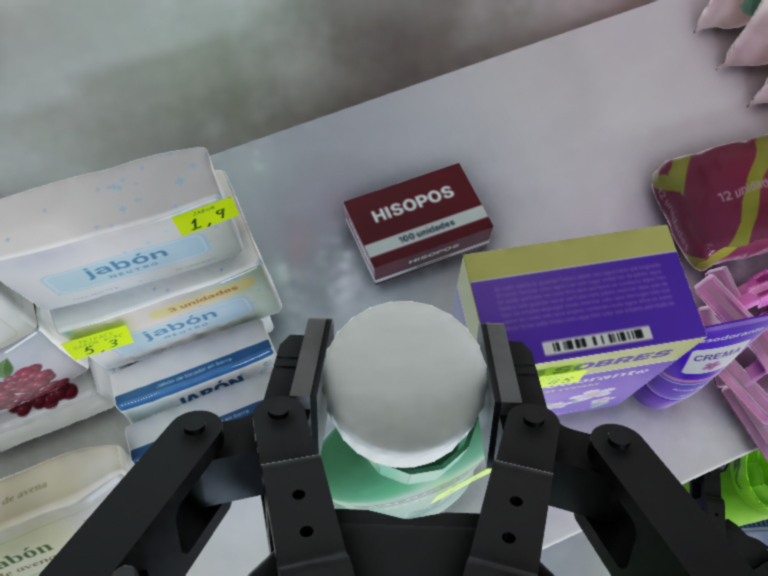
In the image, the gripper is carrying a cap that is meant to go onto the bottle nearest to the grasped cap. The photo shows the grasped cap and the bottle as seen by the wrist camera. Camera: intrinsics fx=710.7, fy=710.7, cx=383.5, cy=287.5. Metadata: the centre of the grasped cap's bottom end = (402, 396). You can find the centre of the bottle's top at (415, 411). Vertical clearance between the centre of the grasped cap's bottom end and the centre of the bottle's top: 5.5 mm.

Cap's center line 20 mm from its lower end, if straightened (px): (404, 380)
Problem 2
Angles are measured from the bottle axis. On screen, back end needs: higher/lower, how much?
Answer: Higher, 4°
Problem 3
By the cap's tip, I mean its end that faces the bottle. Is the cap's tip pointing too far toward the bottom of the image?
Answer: No
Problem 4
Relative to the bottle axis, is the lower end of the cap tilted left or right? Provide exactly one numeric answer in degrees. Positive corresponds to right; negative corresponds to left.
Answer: 0
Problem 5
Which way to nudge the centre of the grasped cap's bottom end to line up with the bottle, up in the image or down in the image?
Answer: Down
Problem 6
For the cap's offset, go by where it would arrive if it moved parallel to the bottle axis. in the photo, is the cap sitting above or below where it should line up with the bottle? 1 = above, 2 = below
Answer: 1
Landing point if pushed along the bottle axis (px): (401, 400)
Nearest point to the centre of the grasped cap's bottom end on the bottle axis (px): (416, 407)
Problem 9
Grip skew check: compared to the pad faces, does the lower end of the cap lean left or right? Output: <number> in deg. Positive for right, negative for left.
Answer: -1
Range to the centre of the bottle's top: 21.8 cm
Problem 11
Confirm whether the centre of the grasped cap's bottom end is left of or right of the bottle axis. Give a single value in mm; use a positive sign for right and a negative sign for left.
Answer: -4.3
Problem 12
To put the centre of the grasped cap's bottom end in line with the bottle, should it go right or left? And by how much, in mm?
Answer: 4.3 mm right
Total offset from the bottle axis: 5.5 mm
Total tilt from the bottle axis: 4°
